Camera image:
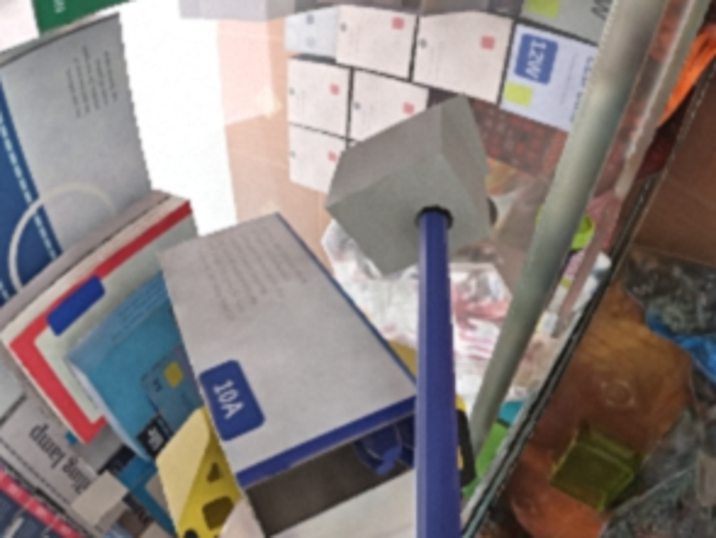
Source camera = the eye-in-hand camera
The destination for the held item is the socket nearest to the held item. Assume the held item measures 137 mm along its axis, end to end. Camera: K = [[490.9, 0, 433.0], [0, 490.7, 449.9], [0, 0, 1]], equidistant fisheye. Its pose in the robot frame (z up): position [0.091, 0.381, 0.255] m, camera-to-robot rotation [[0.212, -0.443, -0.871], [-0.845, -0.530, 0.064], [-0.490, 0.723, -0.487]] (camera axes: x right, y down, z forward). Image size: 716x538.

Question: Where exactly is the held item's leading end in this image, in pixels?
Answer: (433, 221)
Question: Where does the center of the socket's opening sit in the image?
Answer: (433, 220)
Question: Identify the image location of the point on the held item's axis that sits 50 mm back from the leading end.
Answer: (435, 369)
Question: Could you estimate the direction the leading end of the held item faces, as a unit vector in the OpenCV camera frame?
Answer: [-0.01, -0.94, 0.35]
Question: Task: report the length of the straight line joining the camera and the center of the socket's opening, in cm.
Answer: 14.7 cm
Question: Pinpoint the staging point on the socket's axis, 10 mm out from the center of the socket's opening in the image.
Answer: (433, 241)
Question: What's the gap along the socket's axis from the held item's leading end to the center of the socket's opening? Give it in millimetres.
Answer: 0.8 mm
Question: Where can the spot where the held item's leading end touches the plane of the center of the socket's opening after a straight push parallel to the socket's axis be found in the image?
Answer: (433, 220)
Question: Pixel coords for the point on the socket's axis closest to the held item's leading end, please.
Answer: (433, 222)
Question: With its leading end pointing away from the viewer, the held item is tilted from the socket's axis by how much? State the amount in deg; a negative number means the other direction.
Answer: -6
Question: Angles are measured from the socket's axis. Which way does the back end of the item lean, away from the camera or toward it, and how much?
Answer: Away from the camera, 6 degrees.
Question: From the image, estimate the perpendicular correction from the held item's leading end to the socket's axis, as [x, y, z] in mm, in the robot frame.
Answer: [-0.2, -0.3, -0.1]
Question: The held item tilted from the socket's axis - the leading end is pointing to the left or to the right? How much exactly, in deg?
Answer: Left, 1 deg
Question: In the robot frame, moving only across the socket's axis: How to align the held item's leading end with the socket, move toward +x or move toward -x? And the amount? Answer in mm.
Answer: -x, 0.2 mm
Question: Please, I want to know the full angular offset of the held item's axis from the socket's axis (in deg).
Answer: 7 deg
